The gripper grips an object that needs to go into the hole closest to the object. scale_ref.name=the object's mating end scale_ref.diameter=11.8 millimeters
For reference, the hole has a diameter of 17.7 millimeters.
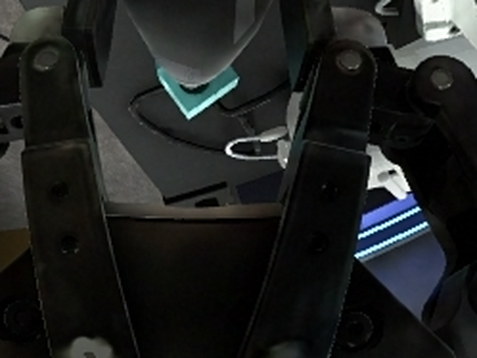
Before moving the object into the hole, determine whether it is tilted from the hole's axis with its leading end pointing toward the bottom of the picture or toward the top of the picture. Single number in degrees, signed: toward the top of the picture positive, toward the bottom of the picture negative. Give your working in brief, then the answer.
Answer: Leading end at x=190, y=79
50 mm back along its center line: x=192, y=55
If it were straight, that would be at x=190, y=58
The difference has a component of 2.4 px toward the top of the picture
At about 2.19 px/mm, that's 2.4 / 2.19 = 1.1 mm
Its back end leans asin(1.1 / 50) = 1° that way, so its leading end points toward the bottom of the picture
=> -1
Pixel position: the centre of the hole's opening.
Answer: x=194, y=79
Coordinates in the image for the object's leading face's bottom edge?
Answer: x=191, y=89
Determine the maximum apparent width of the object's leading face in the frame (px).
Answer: 19
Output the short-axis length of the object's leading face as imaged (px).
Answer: 18
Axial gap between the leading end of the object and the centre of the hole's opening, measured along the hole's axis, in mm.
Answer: Hard to tell from nearly end-on: probably 0 to 14 mm. A look from the side would help.
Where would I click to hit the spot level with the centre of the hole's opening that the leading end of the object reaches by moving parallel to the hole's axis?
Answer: x=190, y=83
